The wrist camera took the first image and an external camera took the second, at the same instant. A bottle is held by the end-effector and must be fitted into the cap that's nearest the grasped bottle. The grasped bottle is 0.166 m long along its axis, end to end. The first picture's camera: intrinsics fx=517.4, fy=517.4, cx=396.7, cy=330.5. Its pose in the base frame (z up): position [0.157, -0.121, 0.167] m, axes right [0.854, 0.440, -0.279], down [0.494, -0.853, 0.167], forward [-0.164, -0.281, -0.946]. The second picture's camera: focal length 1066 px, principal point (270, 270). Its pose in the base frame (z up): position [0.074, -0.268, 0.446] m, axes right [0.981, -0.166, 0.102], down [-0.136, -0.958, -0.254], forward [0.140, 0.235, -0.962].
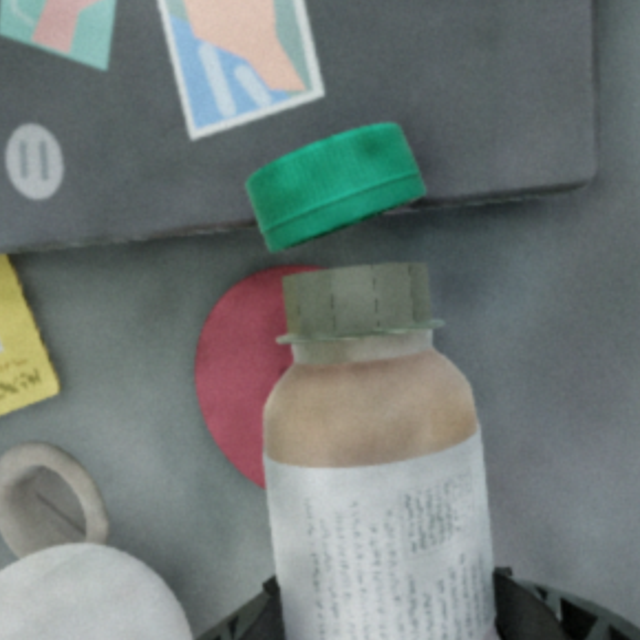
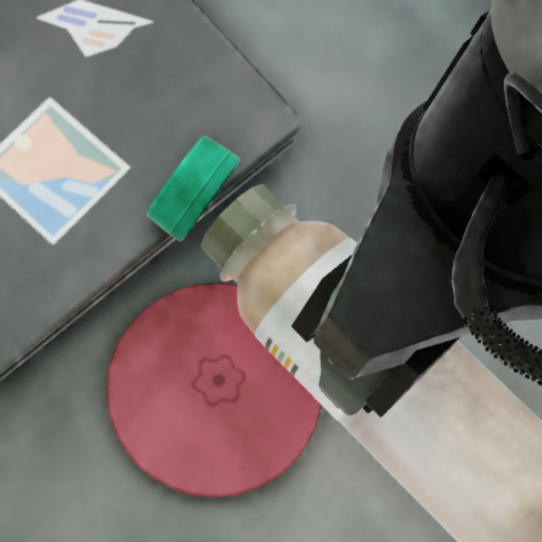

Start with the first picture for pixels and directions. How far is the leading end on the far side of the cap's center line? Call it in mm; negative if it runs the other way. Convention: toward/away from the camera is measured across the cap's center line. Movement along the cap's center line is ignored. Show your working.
The first picture: leading end at (355, 270), cap at (349, 224)
The second picture: leading end at (232, 217), cap at (210, 200)
Let g be the gap along the axis, d the offset away from the first picture's camera, and s the offset to the right in the first picture
s ≈ -2.7 mm
In the first picture it looks 10.7 mm out along the axis: 1.0 g + 0.02 d = 10.7
In the second picture it looks 0.0 mm across the axis (down is positive): 0.6 d - 0.8 s = 0.0
Solving: g = 10.8 mm, d = -3.6 mm
Answer: -3.6

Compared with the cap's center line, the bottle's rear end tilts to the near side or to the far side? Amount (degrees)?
7 deg to the near side

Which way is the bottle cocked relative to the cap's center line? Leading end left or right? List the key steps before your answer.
Leading end at (355, 270)
50 mm back along its center line: (377, 471)
If it were straight, that would be at (425, 450)
The difference has a component of 51.7 px left
At about 3.93 px/mm, that's 51.7 / 3.93 = 13.2 mm
Its rear end leans asin(13.2 / 50) = 15° that way, so its leading end points right
Answer: right
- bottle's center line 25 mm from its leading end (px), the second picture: (277, 261)
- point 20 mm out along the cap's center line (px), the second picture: (251, 230)
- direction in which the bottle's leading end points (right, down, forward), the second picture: [-0.70, -0.69, 0.18]
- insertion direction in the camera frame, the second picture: [-0.81, -0.59, -0.07]
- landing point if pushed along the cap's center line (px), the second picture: (210, 200)
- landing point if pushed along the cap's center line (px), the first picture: (338, 228)

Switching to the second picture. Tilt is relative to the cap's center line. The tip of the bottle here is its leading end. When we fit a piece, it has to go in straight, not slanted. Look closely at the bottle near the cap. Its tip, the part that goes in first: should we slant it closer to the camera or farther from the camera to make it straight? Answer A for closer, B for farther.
A

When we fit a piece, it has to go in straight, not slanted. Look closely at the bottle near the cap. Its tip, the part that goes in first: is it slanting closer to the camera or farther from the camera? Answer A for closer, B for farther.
B
